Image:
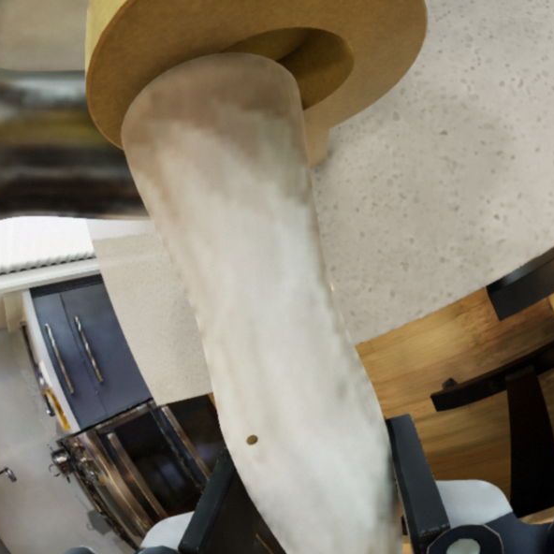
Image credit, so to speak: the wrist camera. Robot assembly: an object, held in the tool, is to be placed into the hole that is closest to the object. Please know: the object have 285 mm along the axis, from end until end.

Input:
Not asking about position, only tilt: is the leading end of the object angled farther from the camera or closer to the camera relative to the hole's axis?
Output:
Closer
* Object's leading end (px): (203, 100)
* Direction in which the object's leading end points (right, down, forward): [-0.30, -0.95, 0.00]
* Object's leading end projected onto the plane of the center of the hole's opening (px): (201, 95)
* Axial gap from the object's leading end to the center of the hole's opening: 1.8 mm

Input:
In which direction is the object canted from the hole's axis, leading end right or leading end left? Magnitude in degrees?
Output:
0°

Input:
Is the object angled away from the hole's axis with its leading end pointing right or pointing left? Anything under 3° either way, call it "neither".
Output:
neither

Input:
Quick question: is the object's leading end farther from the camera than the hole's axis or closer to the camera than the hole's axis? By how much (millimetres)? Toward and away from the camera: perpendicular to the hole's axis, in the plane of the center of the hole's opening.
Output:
Closer, 6.3 mm

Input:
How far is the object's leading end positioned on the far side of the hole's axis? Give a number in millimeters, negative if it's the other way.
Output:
-6.3
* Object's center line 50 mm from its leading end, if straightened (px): (257, 288)
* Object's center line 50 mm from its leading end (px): (260, 286)

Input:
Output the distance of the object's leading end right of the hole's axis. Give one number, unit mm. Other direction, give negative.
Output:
-18.1

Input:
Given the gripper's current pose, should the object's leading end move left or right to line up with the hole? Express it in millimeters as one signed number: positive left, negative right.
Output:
-18.1
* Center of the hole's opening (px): (269, 86)
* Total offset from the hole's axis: 19.2 mm
